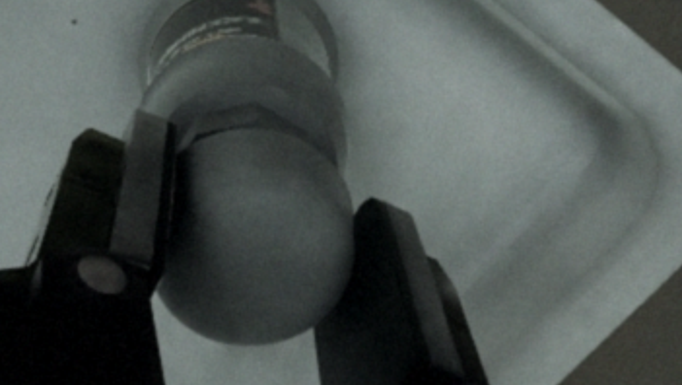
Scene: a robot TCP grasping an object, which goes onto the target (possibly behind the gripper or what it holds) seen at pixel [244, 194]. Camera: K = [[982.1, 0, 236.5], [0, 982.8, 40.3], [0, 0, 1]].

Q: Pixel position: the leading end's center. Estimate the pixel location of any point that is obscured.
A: (248, 224)

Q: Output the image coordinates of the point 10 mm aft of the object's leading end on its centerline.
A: (251, 262)

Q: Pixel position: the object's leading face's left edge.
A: (142, 230)

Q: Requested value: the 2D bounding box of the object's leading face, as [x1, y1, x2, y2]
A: [142, 128, 353, 312]

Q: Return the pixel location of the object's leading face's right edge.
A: (353, 217)

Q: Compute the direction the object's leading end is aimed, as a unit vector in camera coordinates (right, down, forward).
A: [-0.04, -0.35, 0.94]

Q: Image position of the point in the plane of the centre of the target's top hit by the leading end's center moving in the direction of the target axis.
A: (246, 196)

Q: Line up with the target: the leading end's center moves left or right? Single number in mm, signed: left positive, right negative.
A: 0.3

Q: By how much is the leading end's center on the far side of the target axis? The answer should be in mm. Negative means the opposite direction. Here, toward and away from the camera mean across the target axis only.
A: 0.3

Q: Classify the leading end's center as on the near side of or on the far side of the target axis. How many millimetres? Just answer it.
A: far side, 0.3 mm

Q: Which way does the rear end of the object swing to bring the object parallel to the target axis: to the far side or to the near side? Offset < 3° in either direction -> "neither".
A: near side

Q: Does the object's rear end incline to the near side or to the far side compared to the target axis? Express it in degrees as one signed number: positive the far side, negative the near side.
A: 4.1

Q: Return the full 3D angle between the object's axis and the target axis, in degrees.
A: 4.3°
